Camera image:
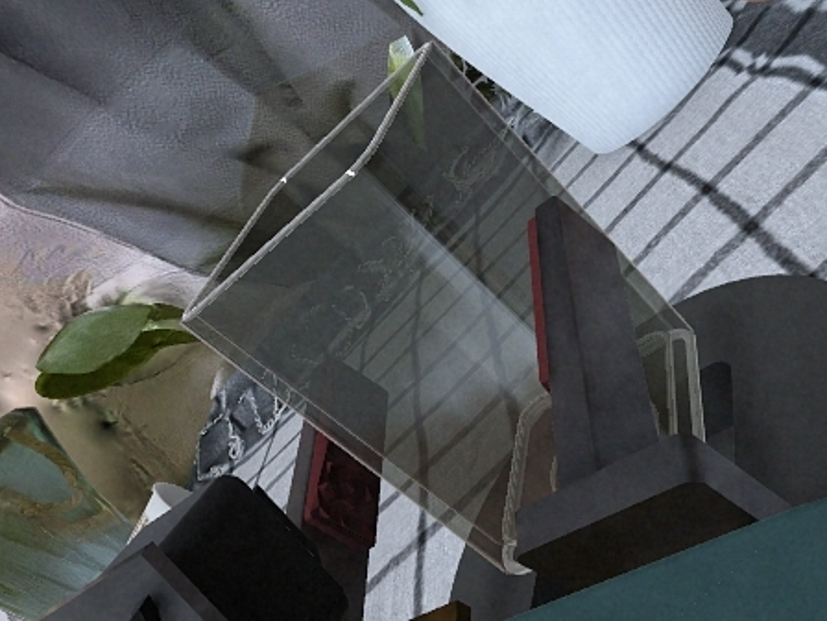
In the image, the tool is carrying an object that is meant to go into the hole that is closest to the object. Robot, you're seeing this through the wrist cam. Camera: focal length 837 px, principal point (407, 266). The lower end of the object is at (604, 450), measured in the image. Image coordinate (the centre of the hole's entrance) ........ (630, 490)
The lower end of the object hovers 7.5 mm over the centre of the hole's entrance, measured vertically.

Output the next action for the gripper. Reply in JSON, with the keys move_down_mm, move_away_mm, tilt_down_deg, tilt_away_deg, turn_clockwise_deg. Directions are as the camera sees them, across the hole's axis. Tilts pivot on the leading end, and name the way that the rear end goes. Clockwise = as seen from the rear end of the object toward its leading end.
{"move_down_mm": 3.2, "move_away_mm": -6.7, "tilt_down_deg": 2, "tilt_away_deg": 4, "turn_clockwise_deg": 3}
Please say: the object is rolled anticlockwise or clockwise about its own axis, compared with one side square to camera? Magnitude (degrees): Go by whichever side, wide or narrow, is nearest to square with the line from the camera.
33.9 degrees clockwise
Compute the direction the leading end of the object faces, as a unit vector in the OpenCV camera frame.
[0.71, 0.66, 0.27]
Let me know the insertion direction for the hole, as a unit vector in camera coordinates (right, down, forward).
[0.75, 0.63, 0.19]
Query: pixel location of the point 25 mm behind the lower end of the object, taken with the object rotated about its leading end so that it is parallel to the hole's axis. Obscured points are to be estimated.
(526, 384)
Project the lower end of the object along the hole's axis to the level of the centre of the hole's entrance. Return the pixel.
(627, 469)
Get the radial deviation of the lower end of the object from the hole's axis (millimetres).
7.4
